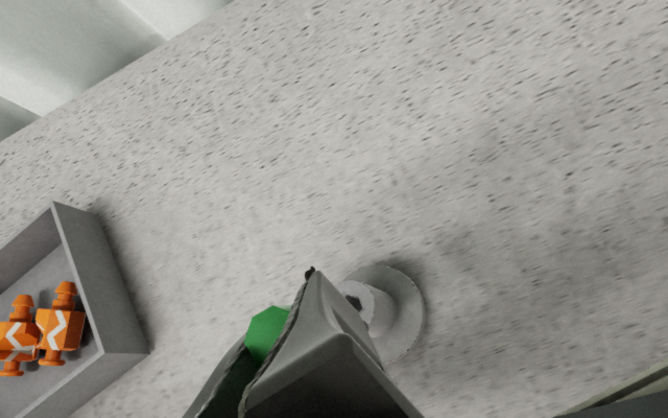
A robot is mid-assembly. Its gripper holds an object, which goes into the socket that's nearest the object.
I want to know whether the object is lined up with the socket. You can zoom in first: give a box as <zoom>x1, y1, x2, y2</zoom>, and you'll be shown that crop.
<zoom>310, 250, 460, 400</zoom>
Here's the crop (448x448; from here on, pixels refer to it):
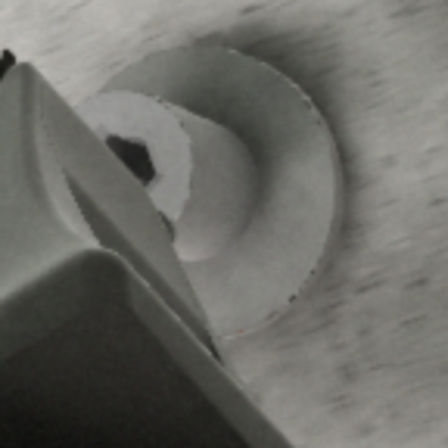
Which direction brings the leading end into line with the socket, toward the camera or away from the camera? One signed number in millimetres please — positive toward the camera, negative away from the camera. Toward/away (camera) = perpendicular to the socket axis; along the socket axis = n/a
-13.7
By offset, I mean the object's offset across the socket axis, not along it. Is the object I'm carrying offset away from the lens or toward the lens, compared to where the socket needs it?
It's offset toward the lens.
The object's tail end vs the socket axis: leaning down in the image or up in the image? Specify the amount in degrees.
Hard to tell from this view: probably between 16° up and 24° down. A closer look or another angle would help.
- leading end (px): [165, 234]
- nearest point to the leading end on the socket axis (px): [80, 156]
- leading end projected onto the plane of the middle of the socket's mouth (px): [199, 240]
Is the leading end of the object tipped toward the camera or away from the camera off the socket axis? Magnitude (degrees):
Unclear from this view: probably between 6° toward and 34° away. I'd look again from closer, or from another side.
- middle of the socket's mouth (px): [118, 167]
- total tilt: 6°
